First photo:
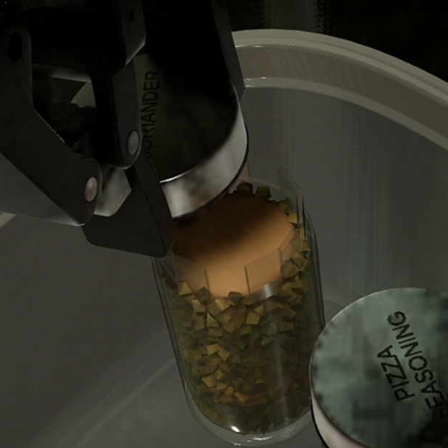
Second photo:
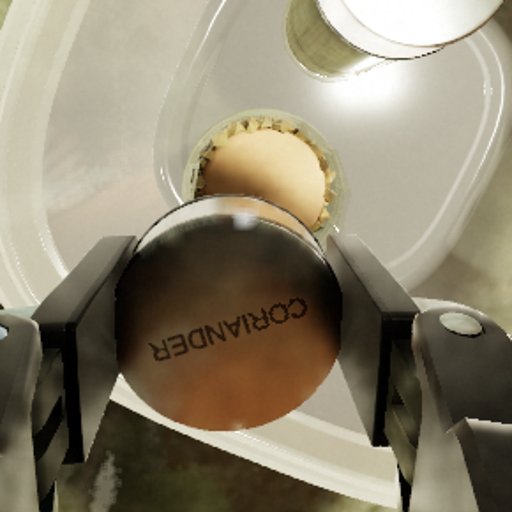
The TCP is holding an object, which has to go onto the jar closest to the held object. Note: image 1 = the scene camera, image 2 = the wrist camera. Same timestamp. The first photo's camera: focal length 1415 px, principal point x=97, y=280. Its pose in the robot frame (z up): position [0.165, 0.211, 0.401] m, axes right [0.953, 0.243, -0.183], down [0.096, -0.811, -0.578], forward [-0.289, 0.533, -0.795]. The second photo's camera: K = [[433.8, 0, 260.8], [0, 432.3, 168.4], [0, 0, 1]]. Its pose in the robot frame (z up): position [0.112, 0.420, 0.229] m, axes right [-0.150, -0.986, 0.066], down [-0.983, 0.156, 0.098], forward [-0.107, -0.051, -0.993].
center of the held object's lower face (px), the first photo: x=160, y=155
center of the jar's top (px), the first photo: x=226, y=209
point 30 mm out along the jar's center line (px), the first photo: x=211, y=127
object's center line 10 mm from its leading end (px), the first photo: x=152, y=128
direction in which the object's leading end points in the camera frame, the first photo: [0.23, 0.59, 0.78]
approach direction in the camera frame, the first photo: [0.18, 0.58, 0.80]
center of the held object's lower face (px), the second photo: x=228, y=293
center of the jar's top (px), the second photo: x=267, y=198
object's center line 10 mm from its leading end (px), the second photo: x=228, y=316
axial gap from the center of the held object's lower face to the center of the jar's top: 4.7 mm
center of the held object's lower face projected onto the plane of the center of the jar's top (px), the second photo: x=229, y=286
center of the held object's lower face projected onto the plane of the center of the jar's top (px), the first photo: x=163, y=167

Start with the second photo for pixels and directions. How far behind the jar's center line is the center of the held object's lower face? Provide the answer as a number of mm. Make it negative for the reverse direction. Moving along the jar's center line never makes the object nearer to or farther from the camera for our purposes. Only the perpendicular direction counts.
18.7

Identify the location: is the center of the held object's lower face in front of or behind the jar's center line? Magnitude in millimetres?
behind, 18.7 mm

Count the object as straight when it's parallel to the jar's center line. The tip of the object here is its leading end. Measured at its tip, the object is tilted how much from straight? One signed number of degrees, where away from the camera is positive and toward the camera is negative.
-3°

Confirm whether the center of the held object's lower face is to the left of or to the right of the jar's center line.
left

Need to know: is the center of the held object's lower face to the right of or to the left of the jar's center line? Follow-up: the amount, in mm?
left, 11.3 mm

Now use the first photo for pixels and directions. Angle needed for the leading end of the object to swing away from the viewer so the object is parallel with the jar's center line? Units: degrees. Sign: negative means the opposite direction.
1

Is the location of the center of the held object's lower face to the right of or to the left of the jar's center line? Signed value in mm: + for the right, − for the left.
-13.1
